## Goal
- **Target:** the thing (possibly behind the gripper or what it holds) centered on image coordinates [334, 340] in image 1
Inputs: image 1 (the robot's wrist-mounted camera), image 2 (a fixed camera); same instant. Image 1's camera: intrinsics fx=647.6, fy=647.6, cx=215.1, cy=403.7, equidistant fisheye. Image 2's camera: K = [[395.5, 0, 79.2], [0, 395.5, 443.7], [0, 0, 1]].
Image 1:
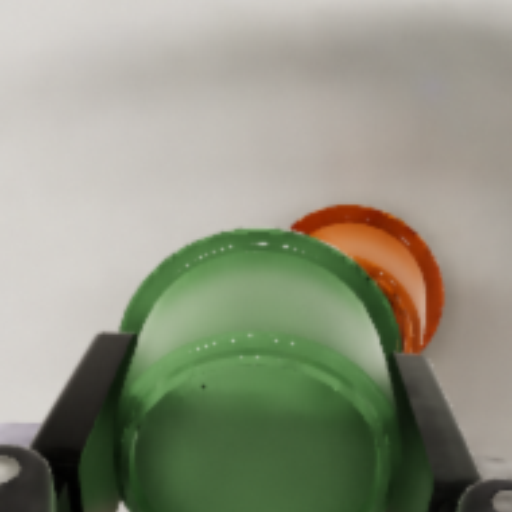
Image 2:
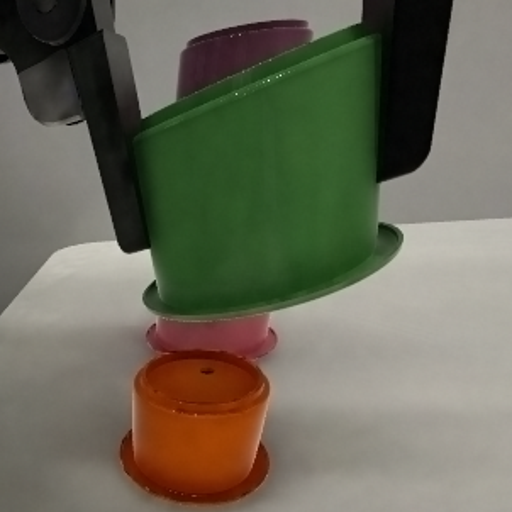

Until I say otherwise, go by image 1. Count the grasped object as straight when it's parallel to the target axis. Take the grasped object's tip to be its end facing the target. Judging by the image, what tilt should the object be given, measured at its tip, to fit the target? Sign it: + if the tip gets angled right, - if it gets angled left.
13°
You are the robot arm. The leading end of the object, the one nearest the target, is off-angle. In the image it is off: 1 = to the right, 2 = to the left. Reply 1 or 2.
2
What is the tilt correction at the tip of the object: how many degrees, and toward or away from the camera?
6° toward the camera
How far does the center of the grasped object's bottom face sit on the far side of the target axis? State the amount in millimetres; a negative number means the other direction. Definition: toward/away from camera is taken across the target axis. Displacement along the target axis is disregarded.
-3
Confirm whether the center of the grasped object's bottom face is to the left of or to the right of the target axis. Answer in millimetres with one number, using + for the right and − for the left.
-12
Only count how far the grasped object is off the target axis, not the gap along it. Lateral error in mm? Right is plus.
-12 mm
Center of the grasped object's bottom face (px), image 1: x=259, y=364
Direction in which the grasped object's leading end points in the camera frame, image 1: [0.08, -0.50, 0.86]
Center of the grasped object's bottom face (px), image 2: x=256, y=273
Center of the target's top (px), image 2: x=200, y=373
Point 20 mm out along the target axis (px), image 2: x=208, y=308
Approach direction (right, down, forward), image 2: [0.08, 0.79, 0.61]
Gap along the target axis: 31 mm
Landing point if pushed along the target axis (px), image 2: x=235, y=386
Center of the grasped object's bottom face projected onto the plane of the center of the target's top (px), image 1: x=294, y=306
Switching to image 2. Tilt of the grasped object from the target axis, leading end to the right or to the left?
Right
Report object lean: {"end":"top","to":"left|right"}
{"end":"top","to":"left"}
